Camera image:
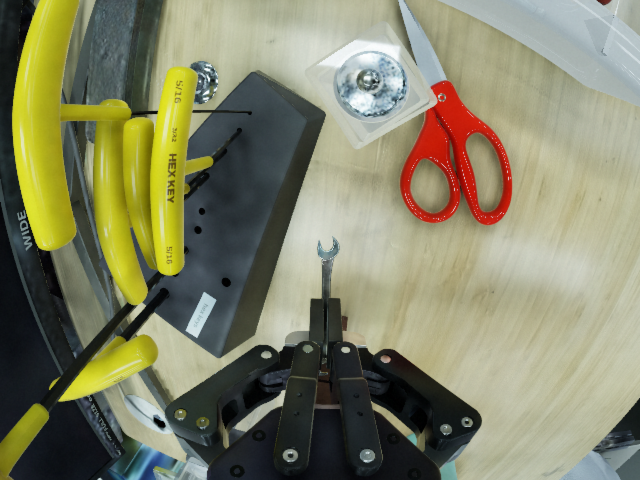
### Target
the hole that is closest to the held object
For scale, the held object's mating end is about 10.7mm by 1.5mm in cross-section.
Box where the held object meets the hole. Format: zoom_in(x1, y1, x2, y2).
zoom_in(280, 330, 380, 430)
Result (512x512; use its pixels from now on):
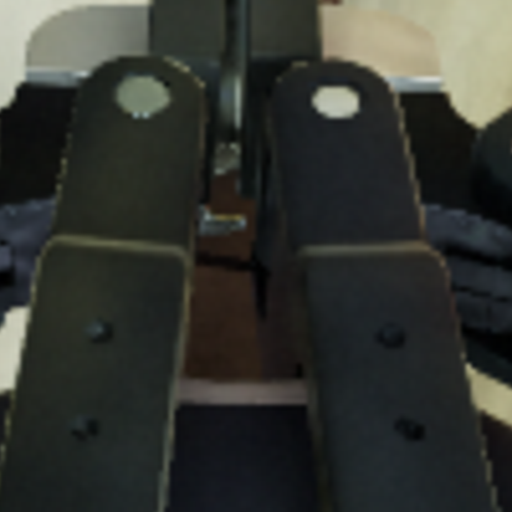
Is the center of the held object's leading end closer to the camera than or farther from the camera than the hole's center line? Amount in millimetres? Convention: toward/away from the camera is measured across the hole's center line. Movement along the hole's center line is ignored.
Farther, 4.0 mm
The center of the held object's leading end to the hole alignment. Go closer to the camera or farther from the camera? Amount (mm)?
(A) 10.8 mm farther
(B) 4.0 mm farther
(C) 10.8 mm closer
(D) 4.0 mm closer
D
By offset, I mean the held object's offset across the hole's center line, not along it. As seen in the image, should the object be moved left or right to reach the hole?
Right
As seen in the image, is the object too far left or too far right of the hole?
Too far left
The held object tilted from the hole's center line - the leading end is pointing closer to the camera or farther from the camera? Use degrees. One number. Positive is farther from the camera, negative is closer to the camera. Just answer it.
-14
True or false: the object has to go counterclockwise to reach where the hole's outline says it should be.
False.
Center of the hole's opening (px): [234, 263]
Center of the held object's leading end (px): [211, 234]
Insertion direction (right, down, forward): [-0.04, 0.91, 0.42]
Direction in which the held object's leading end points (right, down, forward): [-0.05, 0.98, 0.18]
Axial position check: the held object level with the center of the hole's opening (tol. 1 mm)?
Yes
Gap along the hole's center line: 0.8 mm
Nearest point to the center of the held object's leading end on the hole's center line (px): [234, 259]
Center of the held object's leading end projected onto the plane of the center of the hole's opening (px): [211, 238]
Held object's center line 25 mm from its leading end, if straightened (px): [220, 91]
